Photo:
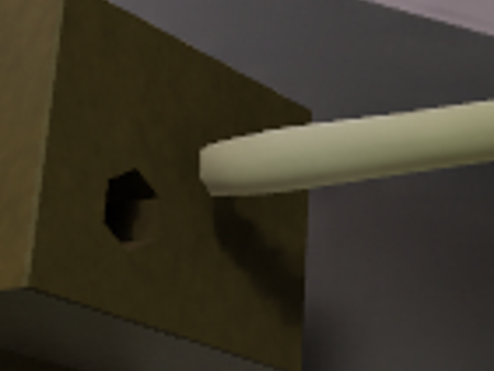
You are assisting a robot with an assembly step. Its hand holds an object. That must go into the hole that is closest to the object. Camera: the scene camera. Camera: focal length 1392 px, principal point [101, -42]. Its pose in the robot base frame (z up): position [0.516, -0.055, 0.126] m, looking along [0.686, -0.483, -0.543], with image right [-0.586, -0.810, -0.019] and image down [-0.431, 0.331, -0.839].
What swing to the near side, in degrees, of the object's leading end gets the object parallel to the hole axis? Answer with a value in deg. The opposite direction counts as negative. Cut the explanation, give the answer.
-10
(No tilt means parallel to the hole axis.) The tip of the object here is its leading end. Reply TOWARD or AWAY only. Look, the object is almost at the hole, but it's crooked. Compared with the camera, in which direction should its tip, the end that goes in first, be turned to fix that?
AWAY
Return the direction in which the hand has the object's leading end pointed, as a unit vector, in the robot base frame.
[0.75, 0.50, -0.43]
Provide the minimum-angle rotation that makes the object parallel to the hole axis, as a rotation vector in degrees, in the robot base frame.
[-6, 3, -7]
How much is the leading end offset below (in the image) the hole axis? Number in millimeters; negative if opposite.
-2.9
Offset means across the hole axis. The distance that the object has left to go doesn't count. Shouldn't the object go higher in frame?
No
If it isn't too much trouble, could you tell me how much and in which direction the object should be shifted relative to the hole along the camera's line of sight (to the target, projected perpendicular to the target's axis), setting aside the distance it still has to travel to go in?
8.7 mm toward the camera
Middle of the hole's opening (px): [132, 209]
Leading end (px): [202, 171]
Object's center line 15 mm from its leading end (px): [332, 152]
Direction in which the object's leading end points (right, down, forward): [-0.84, 0.20, 0.51]
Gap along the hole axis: 3.0 mm
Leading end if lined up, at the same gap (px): [154, 206]
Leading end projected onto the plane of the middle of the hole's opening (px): [180, 174]
